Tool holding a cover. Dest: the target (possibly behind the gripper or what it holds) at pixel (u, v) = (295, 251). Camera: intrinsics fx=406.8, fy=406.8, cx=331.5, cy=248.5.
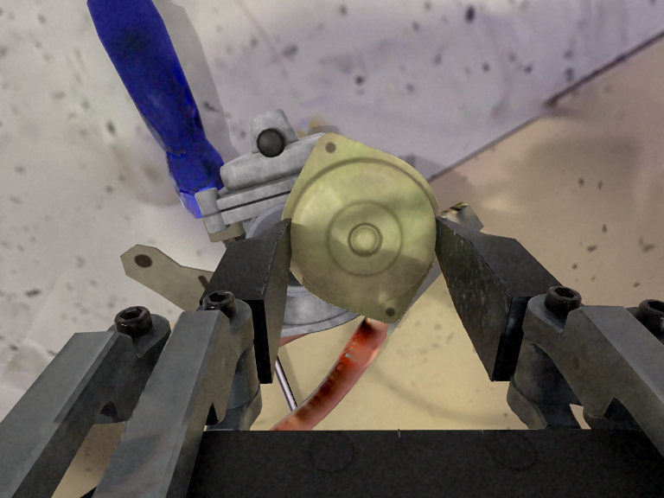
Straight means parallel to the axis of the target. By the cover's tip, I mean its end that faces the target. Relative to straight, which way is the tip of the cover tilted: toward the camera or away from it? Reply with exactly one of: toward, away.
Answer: away
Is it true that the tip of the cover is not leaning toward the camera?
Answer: Yes
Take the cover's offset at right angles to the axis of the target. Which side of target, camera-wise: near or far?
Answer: Near.
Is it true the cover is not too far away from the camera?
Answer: Yes
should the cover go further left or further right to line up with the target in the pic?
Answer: further left
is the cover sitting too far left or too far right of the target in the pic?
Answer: too far right
